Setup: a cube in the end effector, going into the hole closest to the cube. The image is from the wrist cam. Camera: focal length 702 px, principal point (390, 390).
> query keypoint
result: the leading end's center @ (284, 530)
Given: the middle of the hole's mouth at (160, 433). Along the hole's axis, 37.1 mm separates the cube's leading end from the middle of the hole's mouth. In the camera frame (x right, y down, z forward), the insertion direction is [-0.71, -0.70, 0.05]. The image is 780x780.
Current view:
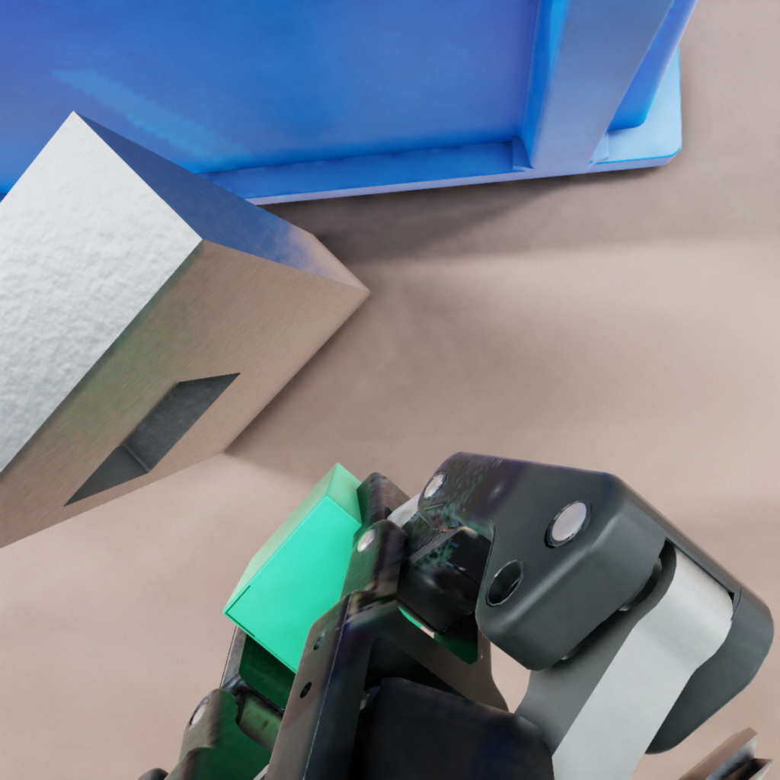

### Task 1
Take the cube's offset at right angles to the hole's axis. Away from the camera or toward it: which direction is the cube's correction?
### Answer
Toward the camera.
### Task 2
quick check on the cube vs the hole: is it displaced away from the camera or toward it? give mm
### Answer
away from the camera, 3.1 mm
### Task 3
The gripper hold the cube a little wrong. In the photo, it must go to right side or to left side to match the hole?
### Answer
Left side
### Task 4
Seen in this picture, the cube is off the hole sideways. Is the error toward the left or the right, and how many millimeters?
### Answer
Toward the right, 5.0 mm
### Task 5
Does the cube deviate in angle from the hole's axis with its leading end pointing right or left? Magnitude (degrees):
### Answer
5 deg left
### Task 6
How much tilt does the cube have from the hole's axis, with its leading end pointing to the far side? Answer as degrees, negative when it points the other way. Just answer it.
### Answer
-6
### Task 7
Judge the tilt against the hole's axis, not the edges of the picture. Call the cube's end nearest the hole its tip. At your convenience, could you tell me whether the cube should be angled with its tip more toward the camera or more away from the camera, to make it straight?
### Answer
Away
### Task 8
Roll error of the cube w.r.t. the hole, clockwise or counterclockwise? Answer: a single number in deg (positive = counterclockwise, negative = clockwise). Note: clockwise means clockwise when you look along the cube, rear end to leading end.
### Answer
-6
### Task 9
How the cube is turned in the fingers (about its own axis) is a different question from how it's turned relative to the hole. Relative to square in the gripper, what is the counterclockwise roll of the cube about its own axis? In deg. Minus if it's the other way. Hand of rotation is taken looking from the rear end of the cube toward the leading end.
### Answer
-5
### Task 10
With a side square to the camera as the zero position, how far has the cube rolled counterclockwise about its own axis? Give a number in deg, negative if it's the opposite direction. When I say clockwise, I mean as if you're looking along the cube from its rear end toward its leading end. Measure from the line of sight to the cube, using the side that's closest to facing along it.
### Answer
18
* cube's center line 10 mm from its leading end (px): (316, 556)
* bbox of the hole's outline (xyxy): [62, 372, 241, 507]
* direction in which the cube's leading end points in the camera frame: [-0.75, -0.66, -0.07]
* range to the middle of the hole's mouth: 17.6 cm
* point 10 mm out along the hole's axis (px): (189, 463)
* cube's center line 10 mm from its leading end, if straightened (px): (313, 559)
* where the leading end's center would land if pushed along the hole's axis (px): (178, 421)
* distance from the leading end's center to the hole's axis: 5.9 mm
